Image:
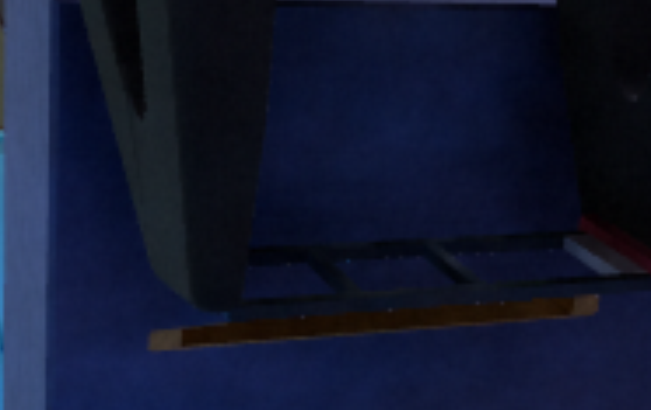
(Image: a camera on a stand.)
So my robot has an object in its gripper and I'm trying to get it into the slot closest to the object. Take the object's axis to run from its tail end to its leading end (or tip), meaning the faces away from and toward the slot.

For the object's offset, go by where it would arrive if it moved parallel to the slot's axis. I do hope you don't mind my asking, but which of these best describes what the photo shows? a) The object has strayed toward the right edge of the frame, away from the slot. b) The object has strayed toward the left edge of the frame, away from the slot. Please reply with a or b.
b
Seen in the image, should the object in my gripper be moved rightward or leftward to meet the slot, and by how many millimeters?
Rightward, 3 mm
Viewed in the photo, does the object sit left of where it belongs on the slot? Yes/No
Yes
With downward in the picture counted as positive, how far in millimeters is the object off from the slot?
-12 mm
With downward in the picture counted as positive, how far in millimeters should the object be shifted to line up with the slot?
+12 mm
